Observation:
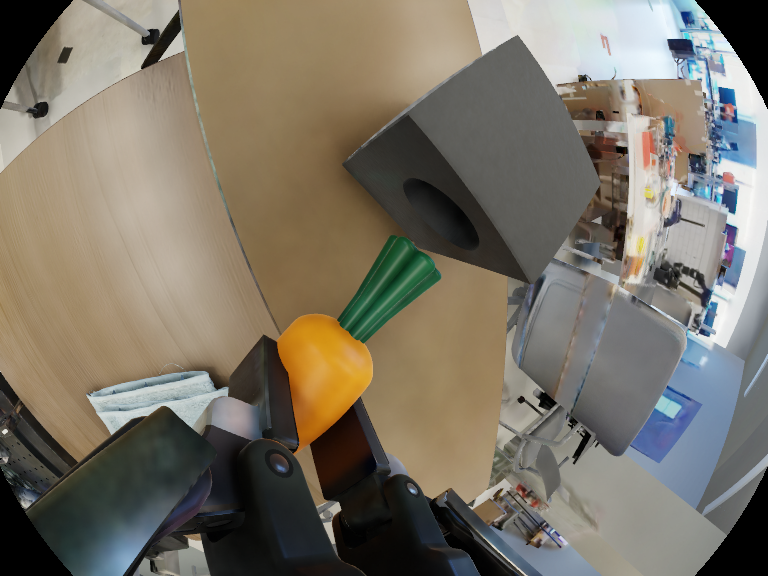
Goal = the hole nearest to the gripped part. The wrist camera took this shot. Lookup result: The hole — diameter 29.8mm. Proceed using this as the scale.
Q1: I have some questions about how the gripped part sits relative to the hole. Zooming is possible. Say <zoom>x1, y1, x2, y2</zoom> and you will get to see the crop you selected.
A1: <zoom>220, 70, 570, 420</zoom>
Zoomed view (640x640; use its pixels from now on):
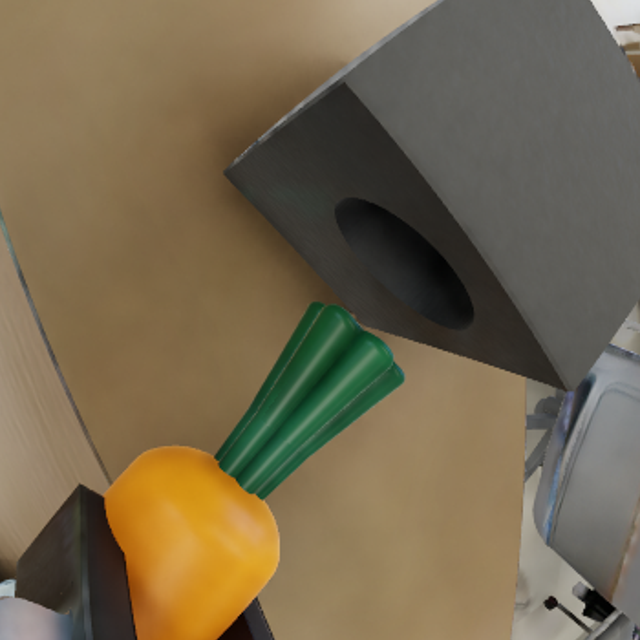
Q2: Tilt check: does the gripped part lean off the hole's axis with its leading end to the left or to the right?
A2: Left
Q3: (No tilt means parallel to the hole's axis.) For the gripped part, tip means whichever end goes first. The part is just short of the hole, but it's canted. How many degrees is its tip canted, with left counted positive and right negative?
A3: +2°
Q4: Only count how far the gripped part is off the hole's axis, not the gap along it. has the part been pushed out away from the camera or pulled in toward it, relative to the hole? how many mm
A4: pushed out away from the camera, 3.5 mm
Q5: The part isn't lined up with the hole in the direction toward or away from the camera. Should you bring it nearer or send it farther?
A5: Nearer
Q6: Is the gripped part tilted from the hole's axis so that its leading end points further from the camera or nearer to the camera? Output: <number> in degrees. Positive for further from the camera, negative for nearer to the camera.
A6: 0
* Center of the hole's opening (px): [402, 266]
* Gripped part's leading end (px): [363, 334]
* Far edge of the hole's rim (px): [385, 286]
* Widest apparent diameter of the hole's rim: 182 px
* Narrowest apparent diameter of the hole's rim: 62 px
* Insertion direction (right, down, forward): [0.68, -0.73, 0.04]
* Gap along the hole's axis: 12.1 mm
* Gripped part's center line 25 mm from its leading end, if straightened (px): [260, 445]
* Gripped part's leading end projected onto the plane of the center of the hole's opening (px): [410, 283]
